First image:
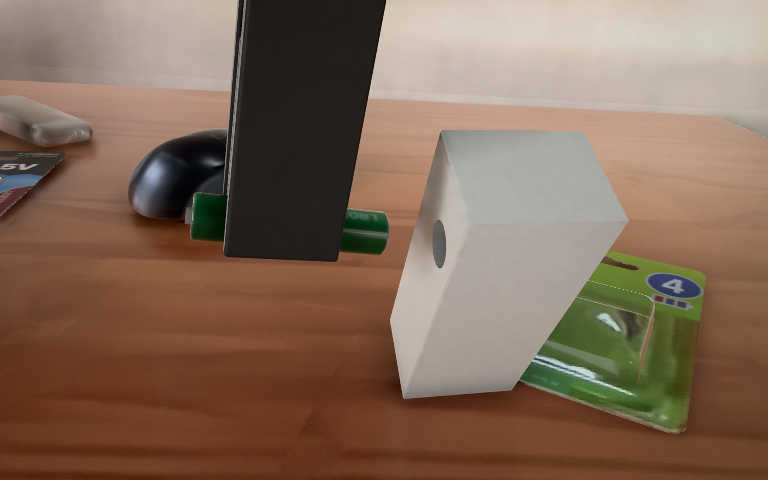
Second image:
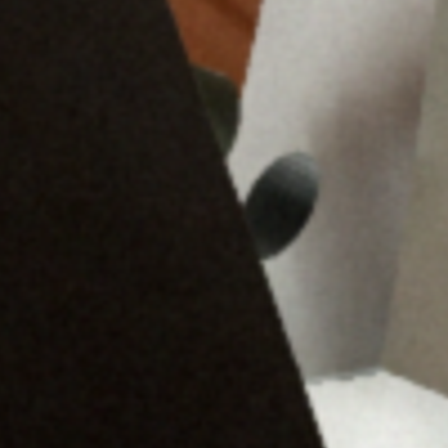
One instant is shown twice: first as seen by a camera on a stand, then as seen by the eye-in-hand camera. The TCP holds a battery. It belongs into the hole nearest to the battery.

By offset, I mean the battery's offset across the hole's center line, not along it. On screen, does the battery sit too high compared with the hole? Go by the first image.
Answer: Yes
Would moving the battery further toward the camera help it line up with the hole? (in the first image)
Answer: Yes
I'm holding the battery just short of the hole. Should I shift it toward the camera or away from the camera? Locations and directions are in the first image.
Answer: I should shift it toward the camera.
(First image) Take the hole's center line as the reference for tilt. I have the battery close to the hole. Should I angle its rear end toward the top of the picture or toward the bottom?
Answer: Bottom
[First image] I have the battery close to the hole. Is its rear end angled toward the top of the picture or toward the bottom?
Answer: Top
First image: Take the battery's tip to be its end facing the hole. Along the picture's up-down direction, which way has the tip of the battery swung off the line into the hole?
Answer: Downward
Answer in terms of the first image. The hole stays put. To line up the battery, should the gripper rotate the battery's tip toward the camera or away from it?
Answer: Rotate the tip 8.1° toward the camera.
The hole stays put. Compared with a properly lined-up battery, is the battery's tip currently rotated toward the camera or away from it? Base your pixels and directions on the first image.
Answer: The tip is rotated 8.1° away from the camera.
